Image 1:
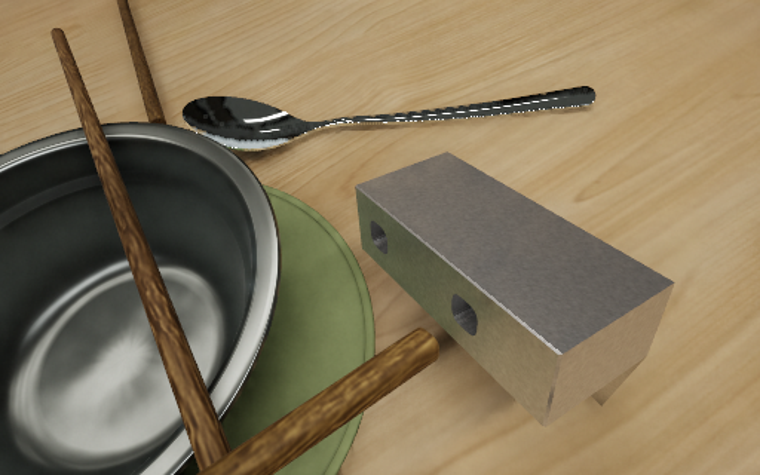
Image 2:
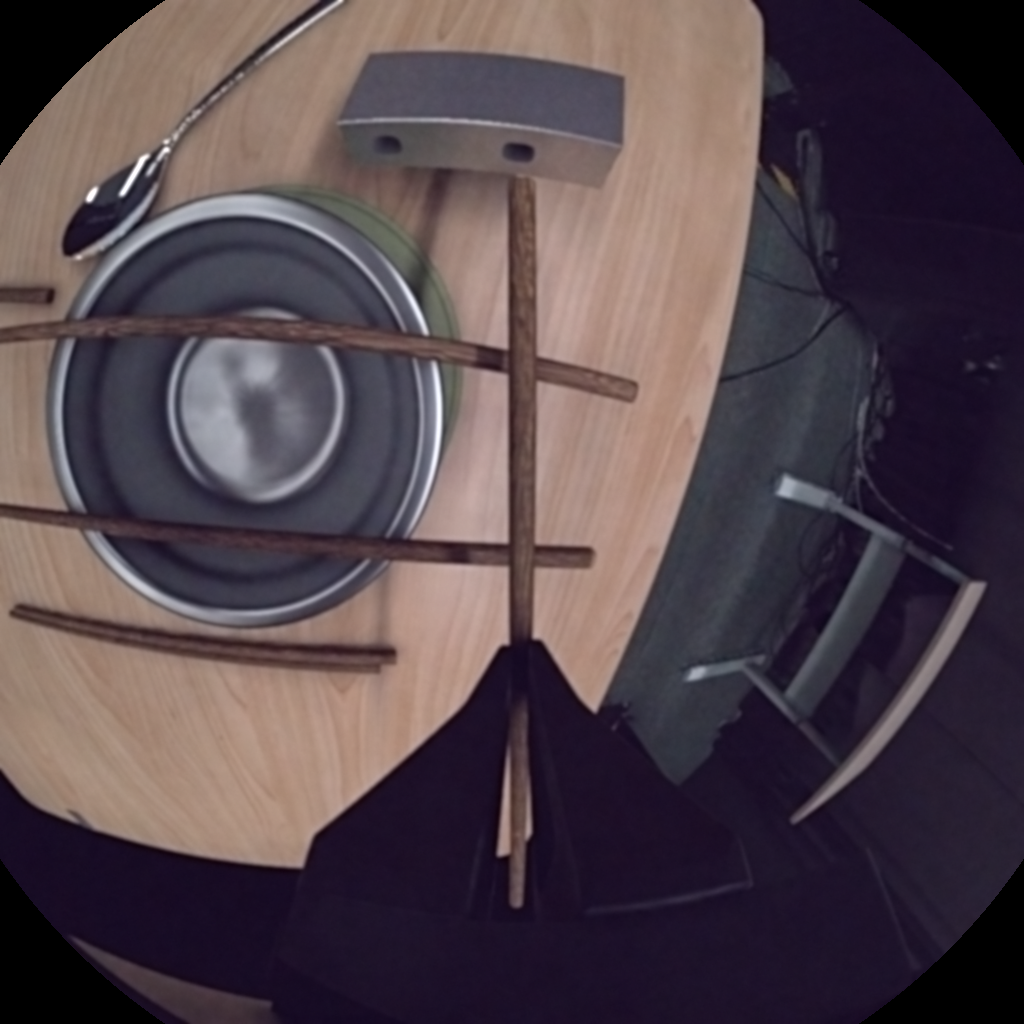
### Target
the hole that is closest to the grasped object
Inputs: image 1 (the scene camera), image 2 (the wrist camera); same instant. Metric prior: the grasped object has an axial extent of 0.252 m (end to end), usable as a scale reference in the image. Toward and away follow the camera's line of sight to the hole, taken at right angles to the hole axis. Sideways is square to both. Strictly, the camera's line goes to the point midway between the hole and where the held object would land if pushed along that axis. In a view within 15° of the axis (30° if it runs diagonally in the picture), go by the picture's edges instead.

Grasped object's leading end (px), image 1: (429, 342)
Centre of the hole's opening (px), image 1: (464, 315)
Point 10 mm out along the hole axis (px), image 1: (429, 333)
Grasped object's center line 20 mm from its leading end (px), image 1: (357, 391)
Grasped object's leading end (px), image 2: (521, 183)
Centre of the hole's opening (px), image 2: (518, 152)
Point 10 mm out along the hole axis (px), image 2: (513, 178)
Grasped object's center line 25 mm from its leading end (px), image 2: (522, 258)
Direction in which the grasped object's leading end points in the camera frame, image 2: [0.00, -0.99, -0.13]
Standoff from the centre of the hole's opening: 12 mm
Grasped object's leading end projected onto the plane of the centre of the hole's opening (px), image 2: (526, 153)
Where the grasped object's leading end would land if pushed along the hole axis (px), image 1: (470, 319)

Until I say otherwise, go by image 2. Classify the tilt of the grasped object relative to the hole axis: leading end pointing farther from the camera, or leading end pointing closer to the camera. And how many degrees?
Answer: 1° farther

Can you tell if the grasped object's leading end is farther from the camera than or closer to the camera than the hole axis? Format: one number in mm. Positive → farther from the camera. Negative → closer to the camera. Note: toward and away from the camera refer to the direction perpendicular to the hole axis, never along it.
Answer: 0

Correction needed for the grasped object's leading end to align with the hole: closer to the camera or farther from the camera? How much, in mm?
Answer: 0 mm

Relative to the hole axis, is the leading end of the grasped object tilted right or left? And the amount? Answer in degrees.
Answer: 7° left

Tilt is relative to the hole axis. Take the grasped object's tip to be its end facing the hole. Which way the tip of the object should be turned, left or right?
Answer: It should be turned to the right.
